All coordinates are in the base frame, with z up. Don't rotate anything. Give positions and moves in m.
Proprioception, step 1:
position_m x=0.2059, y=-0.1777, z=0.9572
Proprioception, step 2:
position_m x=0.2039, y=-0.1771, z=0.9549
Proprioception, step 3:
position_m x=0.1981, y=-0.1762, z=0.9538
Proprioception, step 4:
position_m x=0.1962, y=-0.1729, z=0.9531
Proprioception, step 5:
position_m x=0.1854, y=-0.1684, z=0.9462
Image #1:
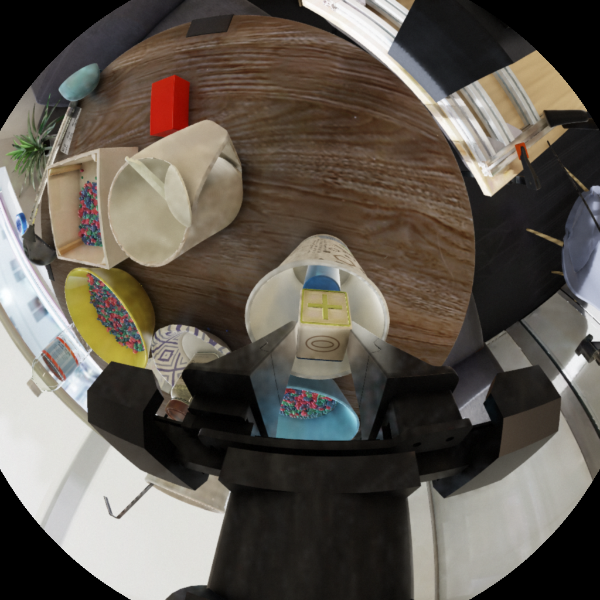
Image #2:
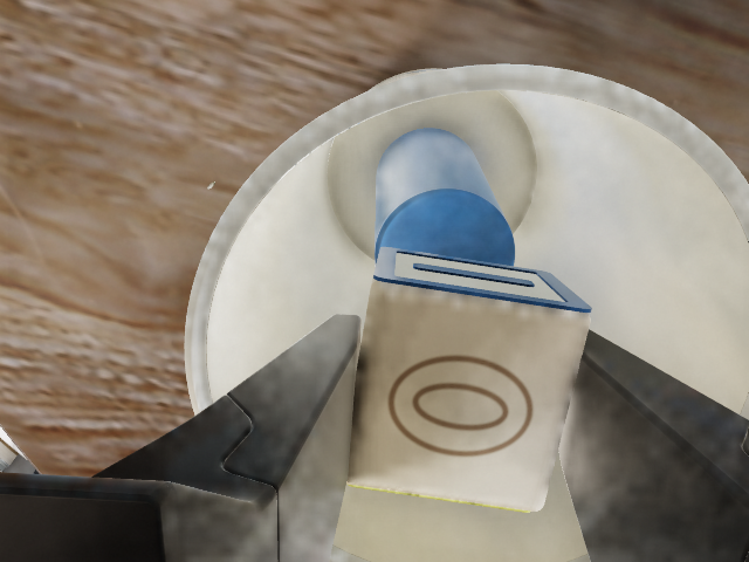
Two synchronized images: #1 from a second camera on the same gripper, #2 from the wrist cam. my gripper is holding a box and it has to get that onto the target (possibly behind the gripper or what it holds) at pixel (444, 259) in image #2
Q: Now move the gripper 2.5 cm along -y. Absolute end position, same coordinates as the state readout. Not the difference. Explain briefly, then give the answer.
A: Now at x=0.1854, y=-0.1684, z=0.9462
Move by x=0.0000, y=-0.0250, z=0.0000
x: 0.1854 + 0.0000 = 0.1854
y: -0.1684 - 0.0250 = -0.1934
z: 0.9462 + 0.0000 = 0.9462
=> x=0.1854, y=-0.1934, z=0.9462
